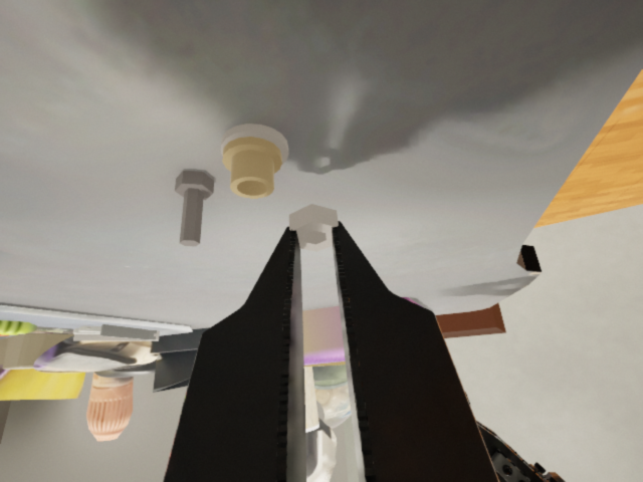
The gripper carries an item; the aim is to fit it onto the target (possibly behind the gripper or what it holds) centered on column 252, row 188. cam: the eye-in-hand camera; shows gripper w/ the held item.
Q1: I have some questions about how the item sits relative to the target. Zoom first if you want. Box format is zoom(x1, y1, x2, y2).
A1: zoom(130, 100, 400, 370)
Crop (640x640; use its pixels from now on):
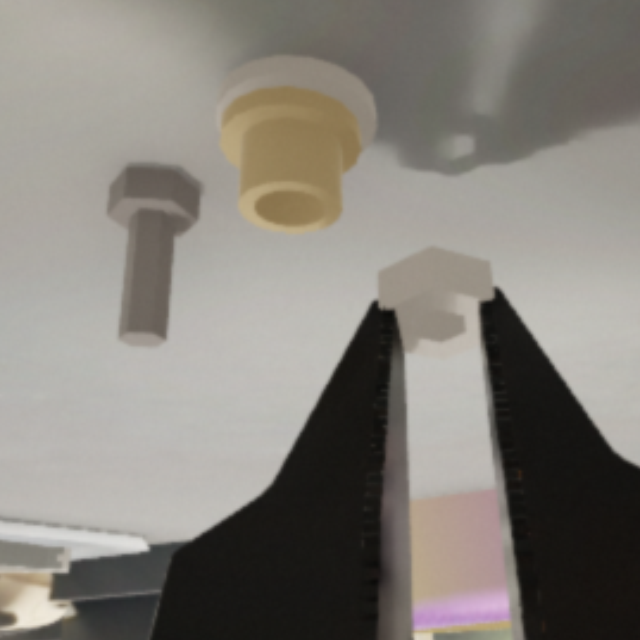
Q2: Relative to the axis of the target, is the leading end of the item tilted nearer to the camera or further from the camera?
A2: Further
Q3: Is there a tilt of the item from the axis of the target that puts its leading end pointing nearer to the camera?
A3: No
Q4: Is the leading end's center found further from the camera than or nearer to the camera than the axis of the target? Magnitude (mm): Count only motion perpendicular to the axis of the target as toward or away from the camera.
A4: Further, 5.1 mm
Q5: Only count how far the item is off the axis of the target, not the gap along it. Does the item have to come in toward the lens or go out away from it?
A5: in
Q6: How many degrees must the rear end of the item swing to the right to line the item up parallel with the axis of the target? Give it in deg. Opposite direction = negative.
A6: 1
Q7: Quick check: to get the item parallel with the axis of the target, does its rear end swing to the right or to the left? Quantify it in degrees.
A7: Right, 1°
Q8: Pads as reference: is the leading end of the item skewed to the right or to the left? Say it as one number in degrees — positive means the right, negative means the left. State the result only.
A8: 0
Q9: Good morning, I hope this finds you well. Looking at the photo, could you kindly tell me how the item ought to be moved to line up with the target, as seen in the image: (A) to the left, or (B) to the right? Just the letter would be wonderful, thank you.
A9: A
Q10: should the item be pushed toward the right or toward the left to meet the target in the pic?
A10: toward the left
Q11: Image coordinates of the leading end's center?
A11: (436, 286)
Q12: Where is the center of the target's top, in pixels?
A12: (290, 209)
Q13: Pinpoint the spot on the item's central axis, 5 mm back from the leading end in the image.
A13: (439, 326)
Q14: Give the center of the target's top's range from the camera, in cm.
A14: 7.7 cm
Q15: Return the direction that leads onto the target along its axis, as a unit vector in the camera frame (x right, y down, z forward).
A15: [-0.06, -0.93, 0.35]
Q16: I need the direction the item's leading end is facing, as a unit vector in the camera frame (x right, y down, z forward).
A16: [-0.07, -0.84, 0.54]
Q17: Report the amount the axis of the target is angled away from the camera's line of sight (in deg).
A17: 60°
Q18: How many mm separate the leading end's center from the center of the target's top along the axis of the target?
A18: 6.2 mm
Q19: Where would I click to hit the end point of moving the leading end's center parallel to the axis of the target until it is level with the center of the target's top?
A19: (433, 232)
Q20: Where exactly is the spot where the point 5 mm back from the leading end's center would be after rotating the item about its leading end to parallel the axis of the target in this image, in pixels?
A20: (439, 331)
